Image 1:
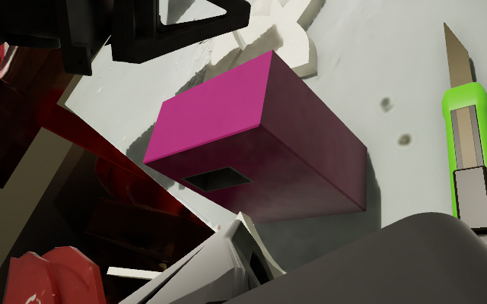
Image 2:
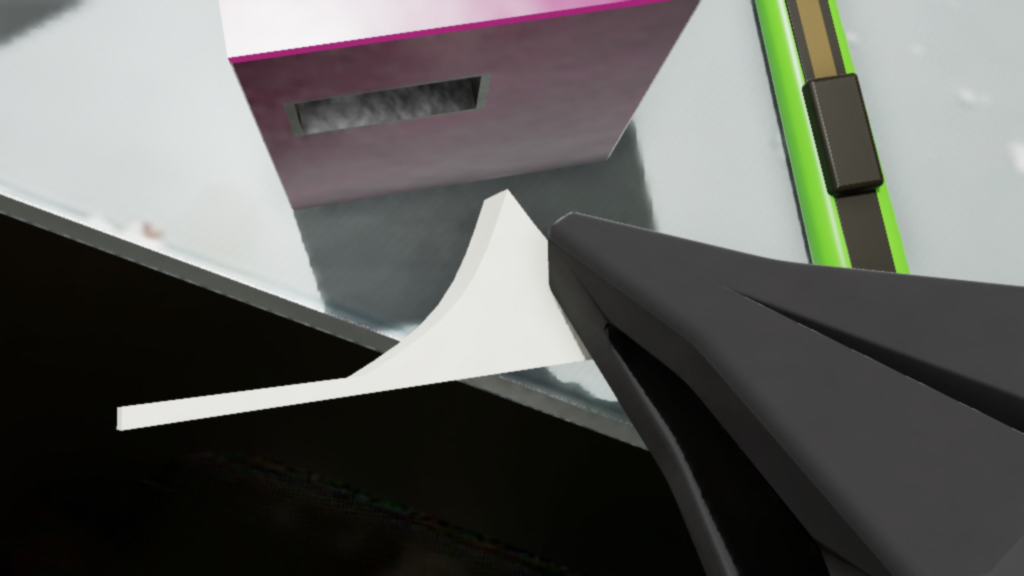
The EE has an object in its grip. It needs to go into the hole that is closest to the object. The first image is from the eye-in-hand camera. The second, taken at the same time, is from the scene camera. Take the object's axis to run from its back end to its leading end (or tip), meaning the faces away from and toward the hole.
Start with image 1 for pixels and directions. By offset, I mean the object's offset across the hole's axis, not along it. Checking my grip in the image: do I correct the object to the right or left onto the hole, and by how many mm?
Left, 14 mm
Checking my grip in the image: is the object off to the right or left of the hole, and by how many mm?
Right, 14 mm
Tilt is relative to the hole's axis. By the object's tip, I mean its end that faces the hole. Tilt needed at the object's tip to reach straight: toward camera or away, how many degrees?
Away, 6°
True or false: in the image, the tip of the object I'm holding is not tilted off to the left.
False
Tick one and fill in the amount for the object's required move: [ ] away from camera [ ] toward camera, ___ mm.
Away from camera, 6 mm
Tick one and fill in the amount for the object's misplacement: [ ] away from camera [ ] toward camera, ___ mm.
Toward camera, 6 mm
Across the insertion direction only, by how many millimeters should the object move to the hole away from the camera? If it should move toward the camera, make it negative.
+6 mm
